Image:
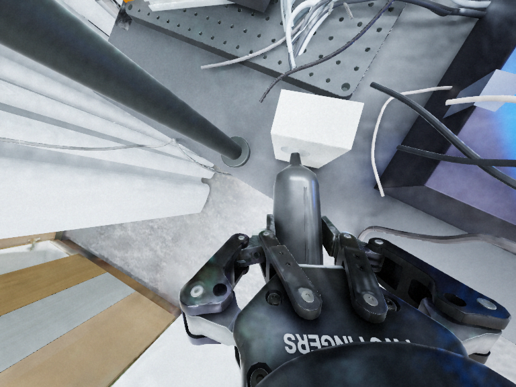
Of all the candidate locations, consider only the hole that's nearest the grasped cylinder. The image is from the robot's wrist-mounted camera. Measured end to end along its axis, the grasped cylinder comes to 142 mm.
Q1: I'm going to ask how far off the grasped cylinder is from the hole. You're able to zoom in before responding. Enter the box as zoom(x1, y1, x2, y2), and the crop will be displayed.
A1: zoom(250, 130, 380, 260)
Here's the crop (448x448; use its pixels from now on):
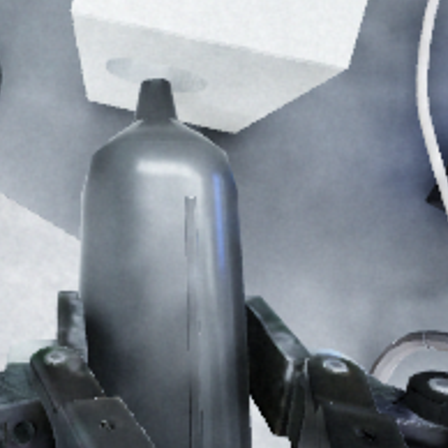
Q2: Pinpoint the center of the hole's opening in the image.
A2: (154, 76)
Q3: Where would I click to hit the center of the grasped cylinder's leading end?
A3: (154, 84)
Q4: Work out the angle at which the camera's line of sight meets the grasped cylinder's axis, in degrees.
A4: 65 deg
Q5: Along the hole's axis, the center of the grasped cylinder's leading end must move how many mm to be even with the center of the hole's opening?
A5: 3 mm
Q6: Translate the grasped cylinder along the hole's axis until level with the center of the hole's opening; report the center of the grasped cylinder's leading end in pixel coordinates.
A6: (157, 76)
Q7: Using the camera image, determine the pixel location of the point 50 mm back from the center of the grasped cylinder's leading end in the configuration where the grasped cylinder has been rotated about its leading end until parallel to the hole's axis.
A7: (115, 236)
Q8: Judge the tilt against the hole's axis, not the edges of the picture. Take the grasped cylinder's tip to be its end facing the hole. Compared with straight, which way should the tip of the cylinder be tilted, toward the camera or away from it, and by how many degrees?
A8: Toward the camera, 13°
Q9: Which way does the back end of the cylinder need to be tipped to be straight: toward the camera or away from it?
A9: The back end needs to be tipped away from the camera.
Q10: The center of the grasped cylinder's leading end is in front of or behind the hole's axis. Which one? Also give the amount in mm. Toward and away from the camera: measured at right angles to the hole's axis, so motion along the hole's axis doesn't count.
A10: Unclear from this view: probably between 4 mm in front and 9 mm behind. I'd look again from closer, or from another side.
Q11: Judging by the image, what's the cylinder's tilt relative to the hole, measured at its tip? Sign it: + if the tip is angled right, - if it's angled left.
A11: -14°
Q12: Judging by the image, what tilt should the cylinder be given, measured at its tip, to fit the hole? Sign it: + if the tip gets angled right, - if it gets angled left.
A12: 14°
